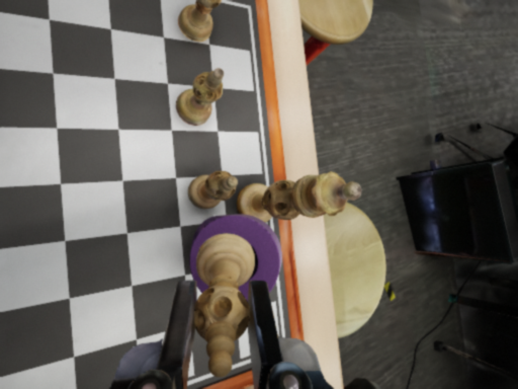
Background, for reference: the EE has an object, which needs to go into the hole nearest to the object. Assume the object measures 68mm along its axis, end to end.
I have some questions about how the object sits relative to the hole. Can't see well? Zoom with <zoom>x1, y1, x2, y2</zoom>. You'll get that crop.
<zoom>60, 149, 300, 389</zoom>
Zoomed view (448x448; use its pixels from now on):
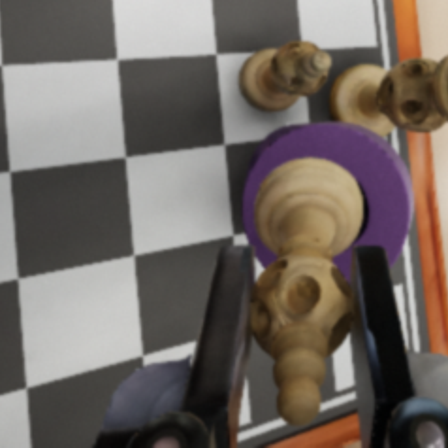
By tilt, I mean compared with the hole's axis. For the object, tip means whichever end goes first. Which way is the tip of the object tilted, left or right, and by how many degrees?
Left, 11 degrees
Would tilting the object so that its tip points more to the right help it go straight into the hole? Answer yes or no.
yes
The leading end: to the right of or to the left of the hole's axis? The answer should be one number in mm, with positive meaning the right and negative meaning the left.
4
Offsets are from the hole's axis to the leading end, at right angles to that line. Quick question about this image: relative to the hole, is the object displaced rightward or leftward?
It's displaced rightward.
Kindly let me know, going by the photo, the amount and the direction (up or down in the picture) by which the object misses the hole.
Up, 10 mm
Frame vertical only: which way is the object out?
Toward the top
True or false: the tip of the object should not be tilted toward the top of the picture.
True
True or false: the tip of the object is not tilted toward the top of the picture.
False
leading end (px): [309, 201]
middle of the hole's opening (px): [323, 210]
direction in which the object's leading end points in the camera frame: [-0.07, -0.31, 0.95]
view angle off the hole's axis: 17°
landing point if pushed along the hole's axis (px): [336, 181]
